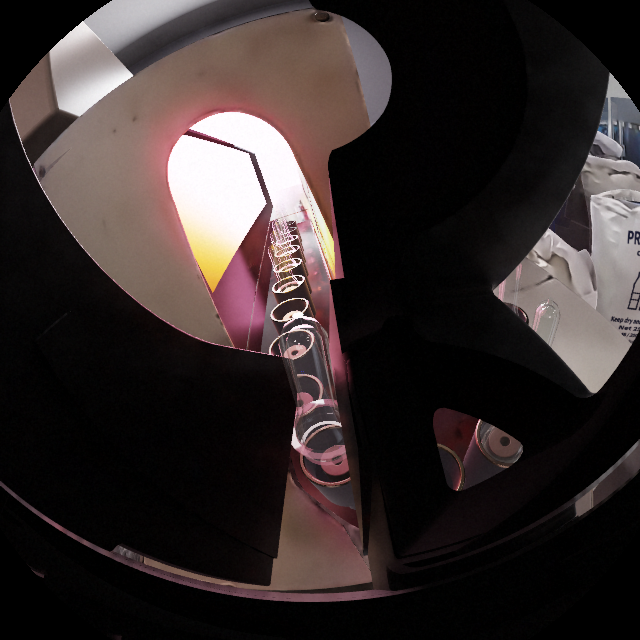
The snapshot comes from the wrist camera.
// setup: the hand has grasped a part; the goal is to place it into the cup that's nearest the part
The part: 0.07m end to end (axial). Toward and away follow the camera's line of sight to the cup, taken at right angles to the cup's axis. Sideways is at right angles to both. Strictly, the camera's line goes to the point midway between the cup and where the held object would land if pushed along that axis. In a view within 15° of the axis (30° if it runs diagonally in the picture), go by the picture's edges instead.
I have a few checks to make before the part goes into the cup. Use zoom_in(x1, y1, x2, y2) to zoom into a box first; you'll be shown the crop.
zoom_in(190, 270, 490, 570)
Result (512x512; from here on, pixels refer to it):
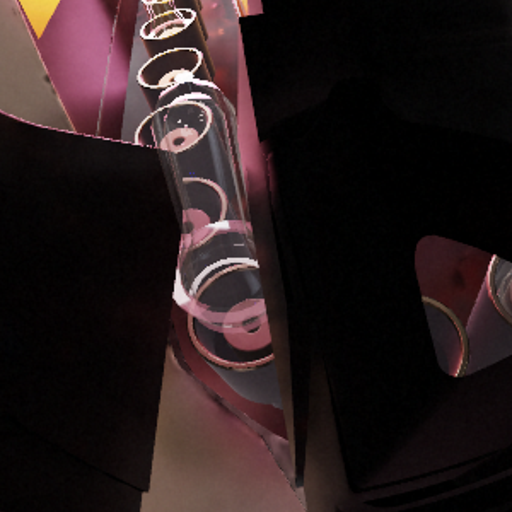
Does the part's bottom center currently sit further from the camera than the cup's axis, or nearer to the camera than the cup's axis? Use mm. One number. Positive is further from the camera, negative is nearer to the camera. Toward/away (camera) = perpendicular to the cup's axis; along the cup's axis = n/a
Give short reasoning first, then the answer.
Bottom at [234, 293], cup at [244, 313]
Gap along the axis ≈ 19.5 mm
Pushed straight in, it lands at [250, 321]
Its miss has a component of 9.9 px nearer to the camera
Scale that way ≈ 2.74 px/mm
Offset = 9.9 / 2.74 = 3.6 mm
Answer: -3.6
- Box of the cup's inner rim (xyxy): [194, 268, 298, 362]
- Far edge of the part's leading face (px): [216, 261]
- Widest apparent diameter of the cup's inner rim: 108 px
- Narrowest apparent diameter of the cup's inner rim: 91 px
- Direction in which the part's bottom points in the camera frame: [0.14, 0.83, 0.53]
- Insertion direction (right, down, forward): [0.27, 0.79, 0.55]
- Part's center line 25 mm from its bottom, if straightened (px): [207, 245]
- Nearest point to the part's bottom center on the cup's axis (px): [228, 284]
